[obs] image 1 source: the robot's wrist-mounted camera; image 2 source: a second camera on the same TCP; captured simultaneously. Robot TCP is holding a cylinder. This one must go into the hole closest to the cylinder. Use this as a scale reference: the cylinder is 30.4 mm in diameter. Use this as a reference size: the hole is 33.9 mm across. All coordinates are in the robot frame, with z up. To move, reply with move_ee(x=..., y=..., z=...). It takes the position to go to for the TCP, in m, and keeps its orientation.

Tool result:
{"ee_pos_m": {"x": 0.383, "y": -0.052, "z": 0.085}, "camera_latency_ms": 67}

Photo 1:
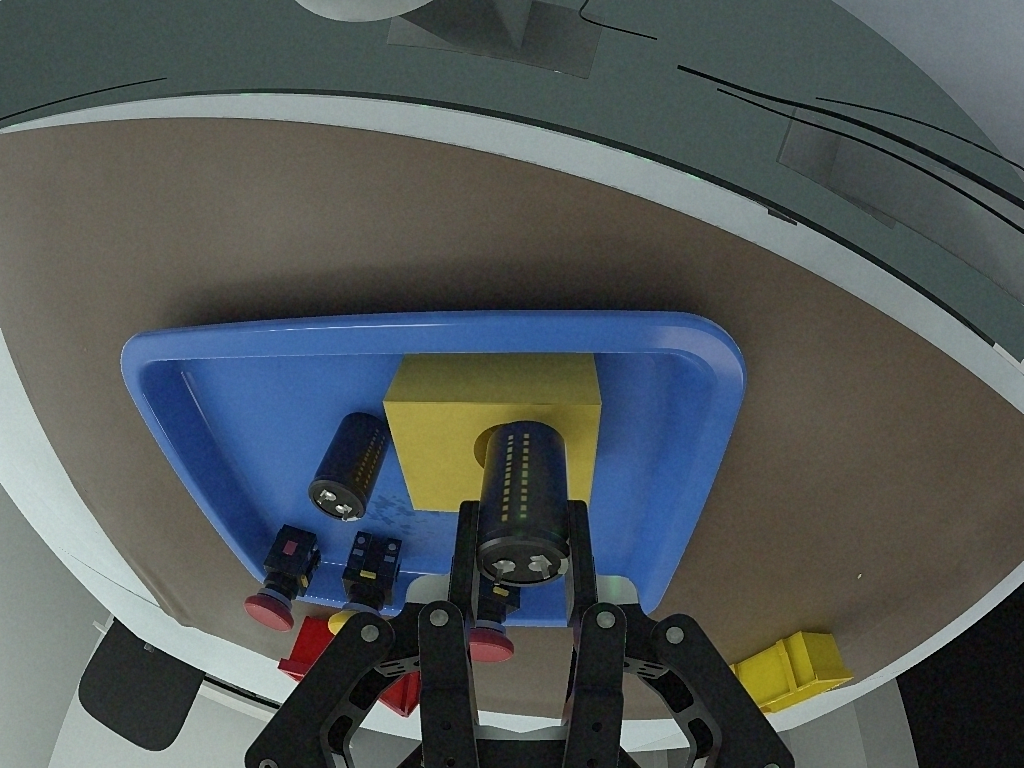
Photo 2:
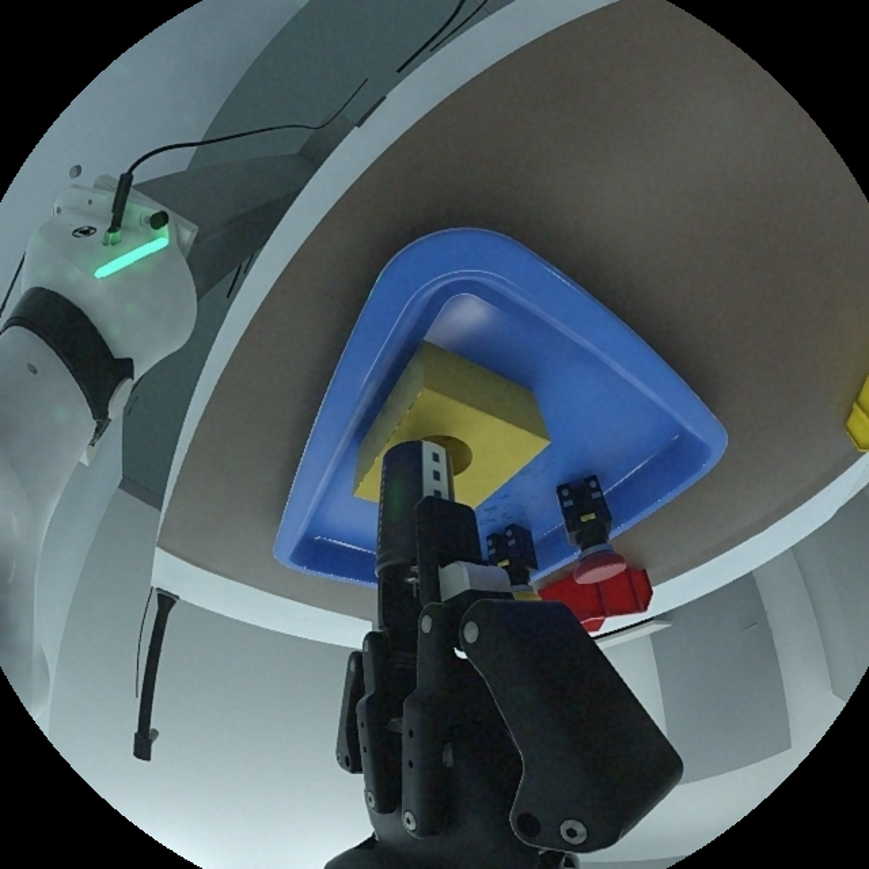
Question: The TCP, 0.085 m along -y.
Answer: move_ee(x=0.383, y=-0.137, z=0.085)
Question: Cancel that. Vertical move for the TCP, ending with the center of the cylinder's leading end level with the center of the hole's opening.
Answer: move_ee(x=0.383, y=-0.052, z=0.073)
